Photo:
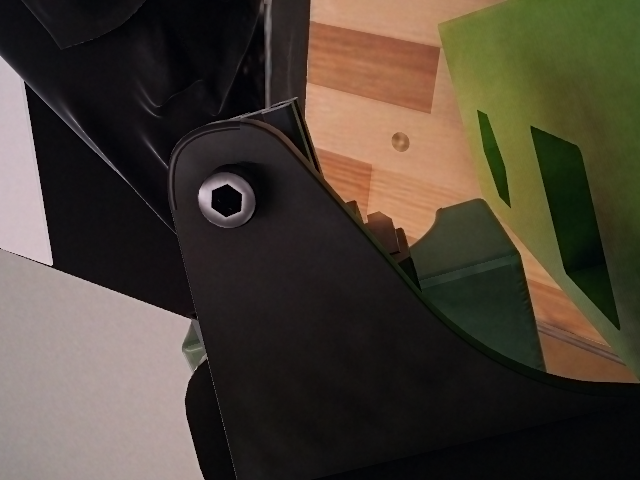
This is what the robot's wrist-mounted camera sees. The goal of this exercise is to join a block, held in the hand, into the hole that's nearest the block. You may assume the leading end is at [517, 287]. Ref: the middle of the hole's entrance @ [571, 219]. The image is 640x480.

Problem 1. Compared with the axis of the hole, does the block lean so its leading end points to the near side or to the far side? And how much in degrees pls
0 degrees
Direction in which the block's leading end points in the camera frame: [0.95, -0.28, -0.14]

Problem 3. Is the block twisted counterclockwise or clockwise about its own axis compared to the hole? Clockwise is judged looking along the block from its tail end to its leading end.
Clockwise
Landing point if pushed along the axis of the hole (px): [588, 268]

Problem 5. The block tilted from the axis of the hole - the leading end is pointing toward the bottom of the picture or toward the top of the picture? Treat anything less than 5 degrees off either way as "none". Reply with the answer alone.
none
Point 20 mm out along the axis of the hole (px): [469, 248]

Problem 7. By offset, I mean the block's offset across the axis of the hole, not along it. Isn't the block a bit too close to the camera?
Yes

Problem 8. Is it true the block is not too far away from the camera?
Yes
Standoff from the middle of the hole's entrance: 13.6 mm
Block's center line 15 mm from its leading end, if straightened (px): [441, 308]

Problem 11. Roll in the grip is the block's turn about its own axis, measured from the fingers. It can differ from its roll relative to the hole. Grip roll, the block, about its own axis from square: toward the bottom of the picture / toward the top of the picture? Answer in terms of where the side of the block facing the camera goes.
Down

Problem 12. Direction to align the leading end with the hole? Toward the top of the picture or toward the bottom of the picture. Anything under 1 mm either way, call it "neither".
Up

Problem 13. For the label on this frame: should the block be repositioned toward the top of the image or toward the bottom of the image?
Top
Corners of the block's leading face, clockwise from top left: [485, 193], [521, 251], [554, 394], [514, 314]
